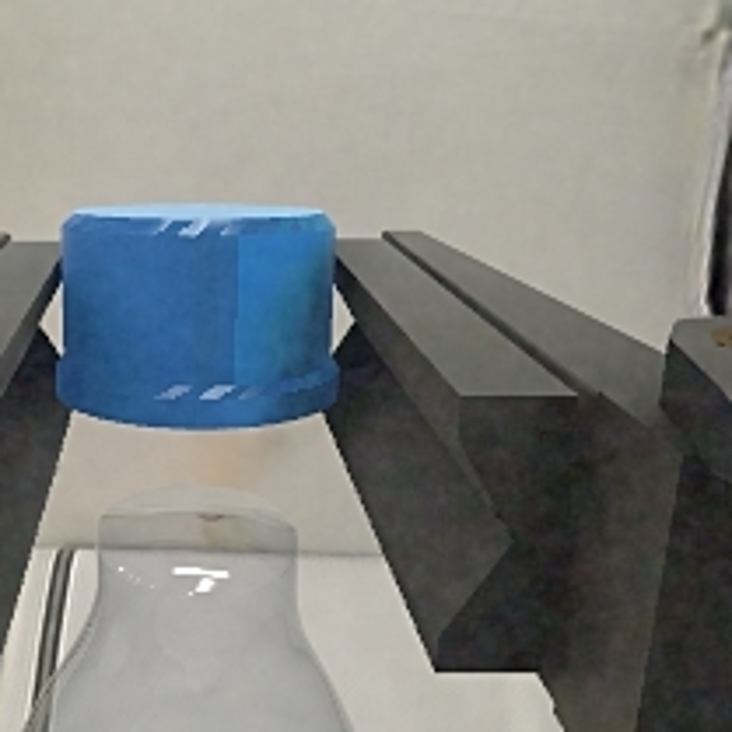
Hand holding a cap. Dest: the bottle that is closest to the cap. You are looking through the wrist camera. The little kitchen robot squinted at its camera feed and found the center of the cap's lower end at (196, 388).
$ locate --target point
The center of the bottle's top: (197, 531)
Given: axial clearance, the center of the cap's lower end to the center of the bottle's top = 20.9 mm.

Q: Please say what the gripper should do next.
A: Tilt the cap's top 7 deg toward the viewer, pivoting on its bottom. Shift the cap 3.0 mm away from the viewer. Then push it straight on.
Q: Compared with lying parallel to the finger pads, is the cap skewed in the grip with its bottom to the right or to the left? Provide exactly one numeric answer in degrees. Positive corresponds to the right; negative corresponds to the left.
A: 0
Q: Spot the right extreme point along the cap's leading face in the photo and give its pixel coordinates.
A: (336, 390)
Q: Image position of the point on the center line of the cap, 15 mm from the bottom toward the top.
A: (197, 262)
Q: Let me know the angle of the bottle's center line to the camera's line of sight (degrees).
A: 59
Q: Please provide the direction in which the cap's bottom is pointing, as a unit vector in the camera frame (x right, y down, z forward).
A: [0.00, 0.98, 0.20]
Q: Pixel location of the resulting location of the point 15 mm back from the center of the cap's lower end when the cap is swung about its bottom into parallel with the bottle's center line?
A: (199, 265)
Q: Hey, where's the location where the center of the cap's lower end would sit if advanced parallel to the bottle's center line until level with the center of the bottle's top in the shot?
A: (193, 543)
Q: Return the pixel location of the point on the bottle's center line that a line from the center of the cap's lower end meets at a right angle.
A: (200, 379)
